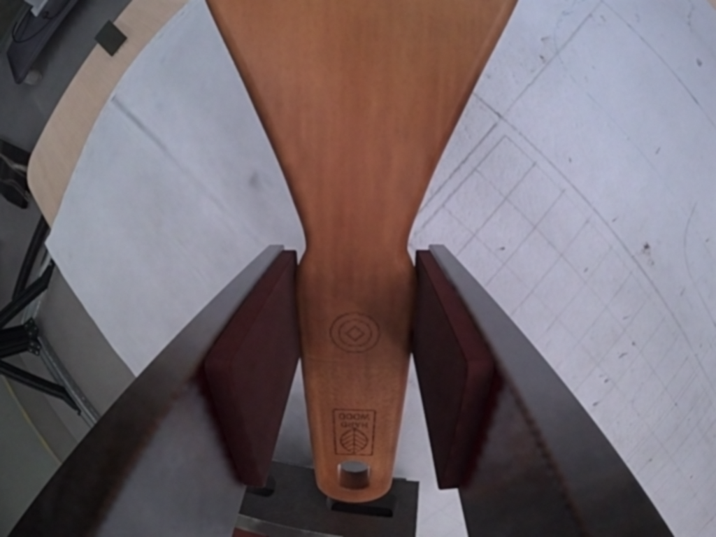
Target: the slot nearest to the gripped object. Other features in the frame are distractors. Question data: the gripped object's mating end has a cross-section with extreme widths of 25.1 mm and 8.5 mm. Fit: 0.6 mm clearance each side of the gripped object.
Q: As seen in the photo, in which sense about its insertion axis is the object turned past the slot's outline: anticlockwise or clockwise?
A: anticlockwise

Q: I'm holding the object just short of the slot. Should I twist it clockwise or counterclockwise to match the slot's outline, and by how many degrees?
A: Clockwise, 6 degrees.

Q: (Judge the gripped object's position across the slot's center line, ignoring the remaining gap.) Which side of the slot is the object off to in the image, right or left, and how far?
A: Left, 3.3 mm

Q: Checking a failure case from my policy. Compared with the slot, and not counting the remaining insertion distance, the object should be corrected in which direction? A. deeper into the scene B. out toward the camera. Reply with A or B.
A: B

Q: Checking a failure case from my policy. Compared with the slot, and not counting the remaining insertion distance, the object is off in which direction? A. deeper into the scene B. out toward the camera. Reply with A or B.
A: A

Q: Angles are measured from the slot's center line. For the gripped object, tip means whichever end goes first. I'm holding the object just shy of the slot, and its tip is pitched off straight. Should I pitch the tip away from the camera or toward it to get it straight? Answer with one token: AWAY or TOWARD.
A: AWAY

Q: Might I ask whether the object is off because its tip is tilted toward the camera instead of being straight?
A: Yes
